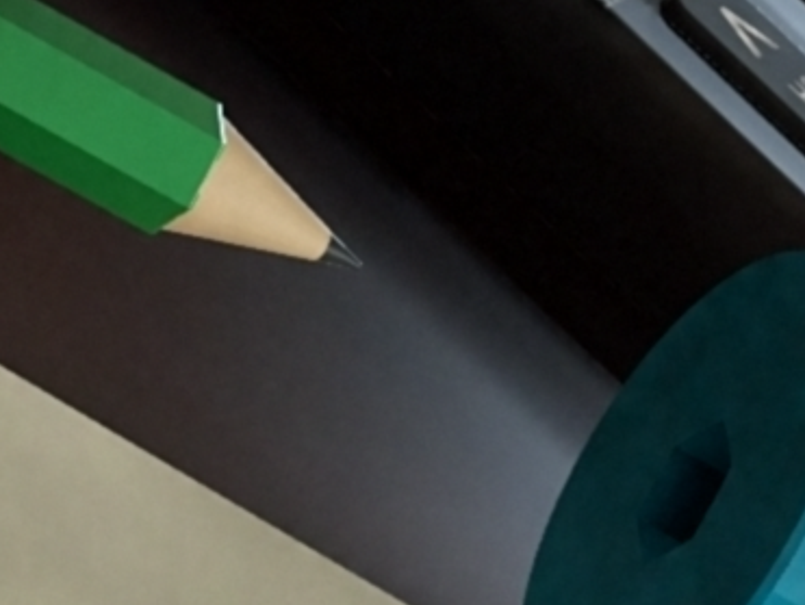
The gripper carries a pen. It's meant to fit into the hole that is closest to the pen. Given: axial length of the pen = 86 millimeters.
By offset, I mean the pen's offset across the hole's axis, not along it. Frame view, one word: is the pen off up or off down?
up
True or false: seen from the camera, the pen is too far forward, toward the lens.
True
